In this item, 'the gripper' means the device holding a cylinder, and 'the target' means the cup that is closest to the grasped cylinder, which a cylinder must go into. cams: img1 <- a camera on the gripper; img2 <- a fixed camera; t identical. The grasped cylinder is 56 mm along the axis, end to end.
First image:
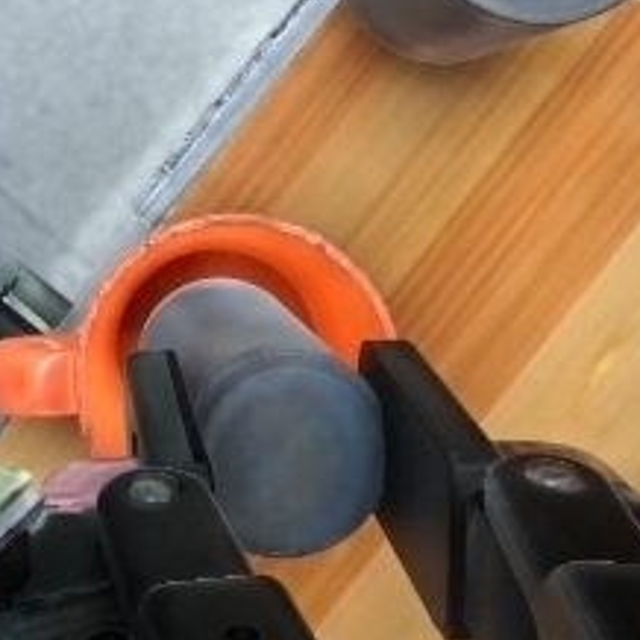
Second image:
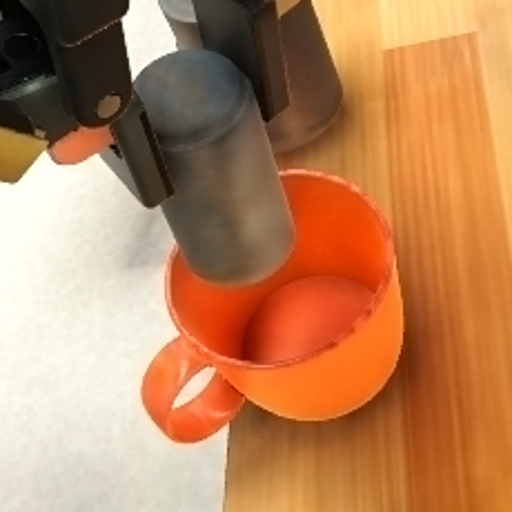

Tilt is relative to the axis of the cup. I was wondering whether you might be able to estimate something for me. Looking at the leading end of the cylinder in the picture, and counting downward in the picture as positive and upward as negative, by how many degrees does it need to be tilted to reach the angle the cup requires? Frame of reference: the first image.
+5.5°
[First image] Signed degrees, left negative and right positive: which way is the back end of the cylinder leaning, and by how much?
+3.8°
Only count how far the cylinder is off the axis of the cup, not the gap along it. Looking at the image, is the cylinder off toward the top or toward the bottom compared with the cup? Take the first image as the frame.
It's off toward the top of the image.
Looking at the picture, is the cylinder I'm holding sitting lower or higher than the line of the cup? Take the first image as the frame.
higher
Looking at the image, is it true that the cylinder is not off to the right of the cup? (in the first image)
Yes
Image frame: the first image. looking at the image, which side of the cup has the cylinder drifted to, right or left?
left
